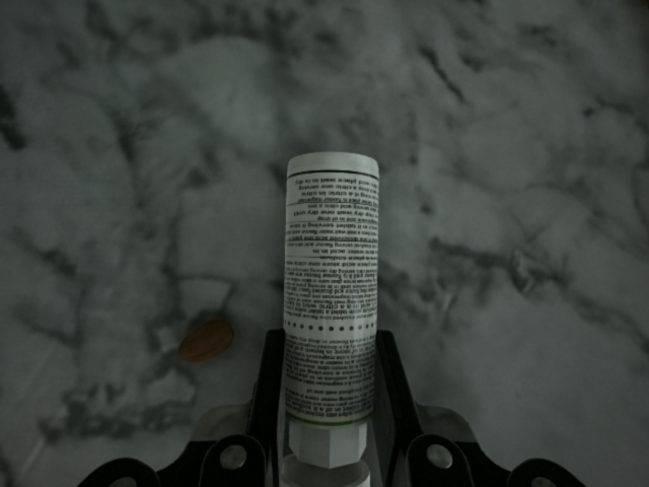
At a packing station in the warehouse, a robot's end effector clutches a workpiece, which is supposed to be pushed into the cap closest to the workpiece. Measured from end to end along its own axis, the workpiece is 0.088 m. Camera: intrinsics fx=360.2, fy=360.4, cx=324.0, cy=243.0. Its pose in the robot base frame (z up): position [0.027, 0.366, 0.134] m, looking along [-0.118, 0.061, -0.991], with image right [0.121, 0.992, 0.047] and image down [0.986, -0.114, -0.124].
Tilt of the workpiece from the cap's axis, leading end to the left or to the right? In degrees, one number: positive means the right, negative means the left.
0
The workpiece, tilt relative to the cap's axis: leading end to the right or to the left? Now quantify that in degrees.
0°
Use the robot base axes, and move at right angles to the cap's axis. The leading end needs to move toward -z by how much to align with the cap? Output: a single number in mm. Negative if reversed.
-0.3
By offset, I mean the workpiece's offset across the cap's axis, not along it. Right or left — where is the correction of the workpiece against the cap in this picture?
Left
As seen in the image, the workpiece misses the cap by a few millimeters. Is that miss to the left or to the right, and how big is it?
To the right, 1.5 mm
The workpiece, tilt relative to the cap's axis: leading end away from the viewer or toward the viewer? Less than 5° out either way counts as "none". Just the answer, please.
away
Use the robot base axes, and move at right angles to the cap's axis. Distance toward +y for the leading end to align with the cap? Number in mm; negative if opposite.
-1.5
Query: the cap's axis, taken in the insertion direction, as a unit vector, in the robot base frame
[0.99, -0.14, 0.04]
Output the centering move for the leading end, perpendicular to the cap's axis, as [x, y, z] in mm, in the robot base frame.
[-0.2, -1.5, 0.3]
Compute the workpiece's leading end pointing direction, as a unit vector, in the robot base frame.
[0.99, -0.14, -0.09]
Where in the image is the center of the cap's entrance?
(322,467)
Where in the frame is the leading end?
(327,446)
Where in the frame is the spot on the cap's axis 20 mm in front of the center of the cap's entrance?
(323,398)
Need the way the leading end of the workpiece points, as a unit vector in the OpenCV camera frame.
[-0.02, 1.00, -0.03]
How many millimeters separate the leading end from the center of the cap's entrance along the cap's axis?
6.0 mm
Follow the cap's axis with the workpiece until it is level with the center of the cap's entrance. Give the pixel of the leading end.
(327,467)
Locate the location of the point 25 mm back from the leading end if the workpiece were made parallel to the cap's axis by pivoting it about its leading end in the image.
(328,361)
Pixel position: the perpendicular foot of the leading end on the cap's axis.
(322,446)
